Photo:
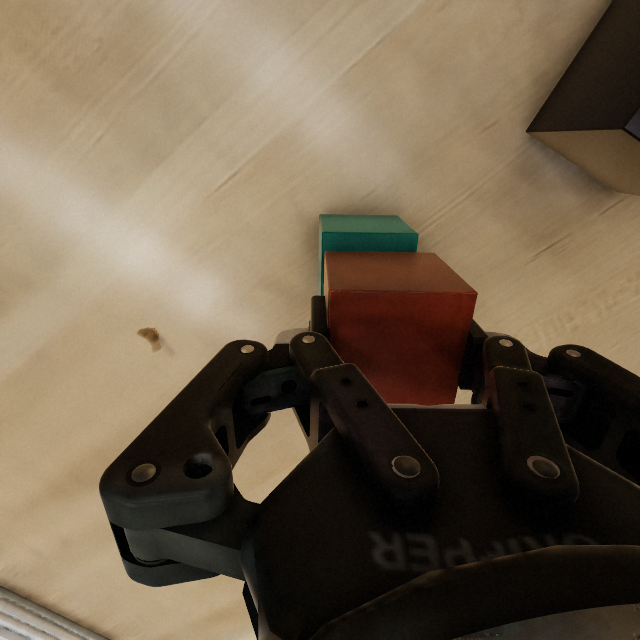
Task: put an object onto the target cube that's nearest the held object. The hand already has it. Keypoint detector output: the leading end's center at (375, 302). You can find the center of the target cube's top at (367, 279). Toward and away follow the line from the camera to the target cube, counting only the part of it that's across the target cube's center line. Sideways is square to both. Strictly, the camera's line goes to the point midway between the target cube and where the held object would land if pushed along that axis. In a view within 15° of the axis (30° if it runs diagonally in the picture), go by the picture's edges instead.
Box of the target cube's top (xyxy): [320, 231, 420, 321]
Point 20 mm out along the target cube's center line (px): (373, 294)
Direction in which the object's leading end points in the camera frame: [-0.01, -0.43, 0.90]
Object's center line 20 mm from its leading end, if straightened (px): (382, 321)
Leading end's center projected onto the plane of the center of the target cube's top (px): (373, 298)

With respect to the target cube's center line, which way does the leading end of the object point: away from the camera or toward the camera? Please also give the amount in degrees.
0°

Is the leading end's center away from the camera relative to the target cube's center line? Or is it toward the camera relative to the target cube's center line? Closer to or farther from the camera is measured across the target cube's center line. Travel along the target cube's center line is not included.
Away
